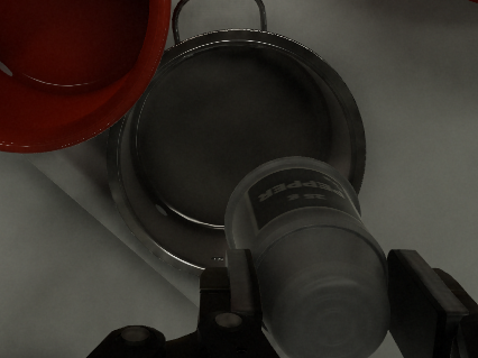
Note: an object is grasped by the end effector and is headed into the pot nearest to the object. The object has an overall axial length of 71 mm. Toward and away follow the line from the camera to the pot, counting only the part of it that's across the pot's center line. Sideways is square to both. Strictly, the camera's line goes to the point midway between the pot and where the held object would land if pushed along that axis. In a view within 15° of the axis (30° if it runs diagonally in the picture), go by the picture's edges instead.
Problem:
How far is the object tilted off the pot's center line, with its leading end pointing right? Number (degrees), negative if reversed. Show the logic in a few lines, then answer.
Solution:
Leading end at (291, 220)
50 mm back along its center line: (317, 286)
If it were straight, that would be at (319, 285)
The difference has a component of 2.3 px left
At about 3.76 px/mm, that's 2.3 / 3.76 = 0.6 mm
Its rear end leans asin(0.6 / 50) = 1° that way, so its leading end points right
Answer: +1
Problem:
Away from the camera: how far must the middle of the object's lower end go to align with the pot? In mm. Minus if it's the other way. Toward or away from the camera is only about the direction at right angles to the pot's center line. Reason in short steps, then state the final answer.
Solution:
Leading end at (291, 220), pot at (235, 163)
Gap along the axis ≈ 28.3 mm
Pushed straight in, it lands at (280, 195)
Its miss has a component of 44.3 px away from the camera
Scale that way ≈ 2.48 px/mm
Offset = 44.3 / 2.48 = 17.9 mm
Answer: -17.9
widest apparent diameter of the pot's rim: 240 px
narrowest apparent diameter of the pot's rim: 229 px
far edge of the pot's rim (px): (272, 266)
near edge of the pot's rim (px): (194, 48)
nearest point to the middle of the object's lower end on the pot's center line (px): (241, 186)
